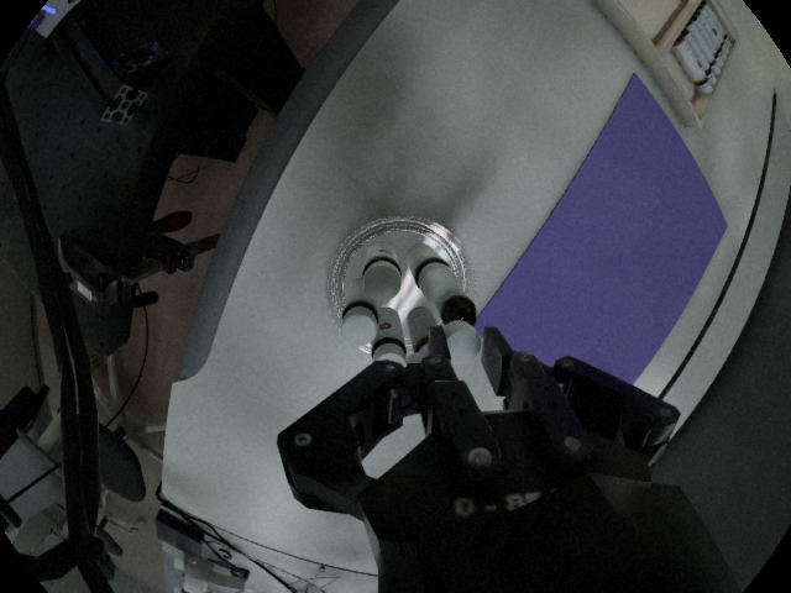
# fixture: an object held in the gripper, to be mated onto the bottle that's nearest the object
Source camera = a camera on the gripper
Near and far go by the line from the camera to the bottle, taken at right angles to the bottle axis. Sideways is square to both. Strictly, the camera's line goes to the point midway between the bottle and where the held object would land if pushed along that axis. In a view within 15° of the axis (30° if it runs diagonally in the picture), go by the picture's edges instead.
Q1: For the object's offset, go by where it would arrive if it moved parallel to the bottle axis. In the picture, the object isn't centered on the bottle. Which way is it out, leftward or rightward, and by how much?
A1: Leftward, 8.5 mm
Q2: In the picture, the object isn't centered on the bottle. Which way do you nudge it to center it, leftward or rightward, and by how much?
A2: Rightward, 8.5 mm
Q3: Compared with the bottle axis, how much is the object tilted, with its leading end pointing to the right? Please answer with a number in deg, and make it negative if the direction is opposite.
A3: -1
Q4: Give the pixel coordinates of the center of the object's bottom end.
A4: (456, 337)
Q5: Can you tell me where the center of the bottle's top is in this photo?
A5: (462, 319)
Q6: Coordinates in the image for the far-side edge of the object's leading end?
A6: (464, 350)
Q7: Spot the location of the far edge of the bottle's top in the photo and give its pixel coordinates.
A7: (469, 330)
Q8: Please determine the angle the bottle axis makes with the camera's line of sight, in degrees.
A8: 28
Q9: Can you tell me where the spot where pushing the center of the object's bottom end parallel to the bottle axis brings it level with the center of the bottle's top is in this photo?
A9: (448, 322)
